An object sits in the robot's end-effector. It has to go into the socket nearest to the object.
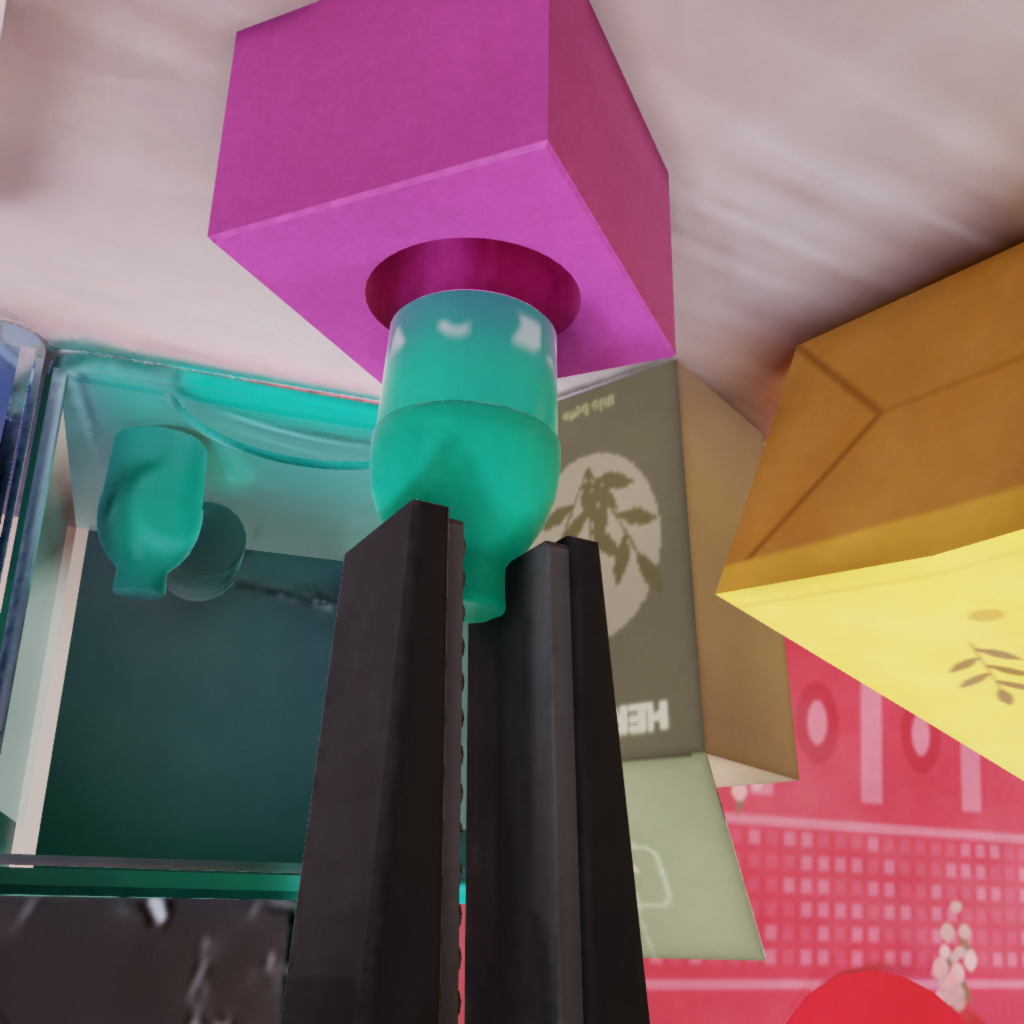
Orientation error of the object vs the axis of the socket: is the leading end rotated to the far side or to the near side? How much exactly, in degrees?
0°
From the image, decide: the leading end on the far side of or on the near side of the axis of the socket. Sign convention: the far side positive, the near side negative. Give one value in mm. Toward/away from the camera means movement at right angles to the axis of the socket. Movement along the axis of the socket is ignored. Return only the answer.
-2.8
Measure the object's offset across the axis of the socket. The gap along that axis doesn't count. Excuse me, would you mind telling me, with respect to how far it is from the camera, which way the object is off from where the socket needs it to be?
Too near the camera
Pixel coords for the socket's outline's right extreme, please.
x=580, y=306
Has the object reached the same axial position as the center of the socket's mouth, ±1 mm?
no
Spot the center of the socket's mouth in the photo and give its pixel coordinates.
x=473, y=301
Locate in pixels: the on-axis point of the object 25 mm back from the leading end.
x=463, y=495
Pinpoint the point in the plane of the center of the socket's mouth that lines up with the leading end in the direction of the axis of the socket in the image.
x=475, y=291
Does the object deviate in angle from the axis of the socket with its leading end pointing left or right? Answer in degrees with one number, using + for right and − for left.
1
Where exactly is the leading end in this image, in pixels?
x=473, y=331
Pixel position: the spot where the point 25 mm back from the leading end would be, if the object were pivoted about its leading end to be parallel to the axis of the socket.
x=467, y=495
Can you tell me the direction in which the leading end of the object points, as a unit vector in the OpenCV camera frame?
[0.04, -0.94, 0.35]
